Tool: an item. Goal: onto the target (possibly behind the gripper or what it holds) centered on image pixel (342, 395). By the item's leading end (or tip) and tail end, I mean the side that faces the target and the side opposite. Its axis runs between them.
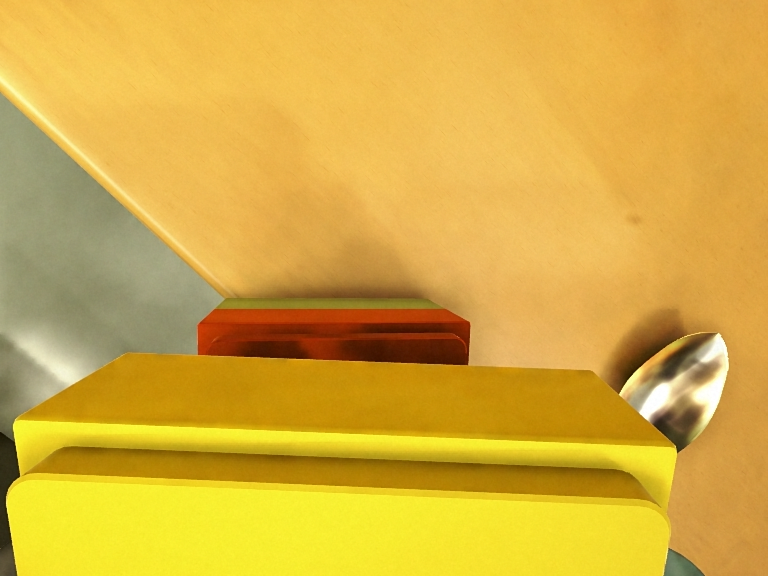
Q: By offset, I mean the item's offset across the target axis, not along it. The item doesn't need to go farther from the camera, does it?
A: Yes, it does.

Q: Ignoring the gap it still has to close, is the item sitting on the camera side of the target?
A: Yes

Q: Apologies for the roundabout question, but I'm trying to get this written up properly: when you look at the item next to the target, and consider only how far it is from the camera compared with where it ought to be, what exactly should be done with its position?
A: Move it farther from the camera

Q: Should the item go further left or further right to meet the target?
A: right

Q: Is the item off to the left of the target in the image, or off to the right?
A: It's off to the left.

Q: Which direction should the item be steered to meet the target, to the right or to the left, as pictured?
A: It should be steered to the right.

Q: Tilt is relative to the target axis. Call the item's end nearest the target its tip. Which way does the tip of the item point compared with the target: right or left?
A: Right

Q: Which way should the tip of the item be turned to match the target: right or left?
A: Left

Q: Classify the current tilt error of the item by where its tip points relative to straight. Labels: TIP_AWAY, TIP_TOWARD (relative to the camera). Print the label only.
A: TIP_TOWARD

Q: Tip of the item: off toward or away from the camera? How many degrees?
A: Toward, 2°
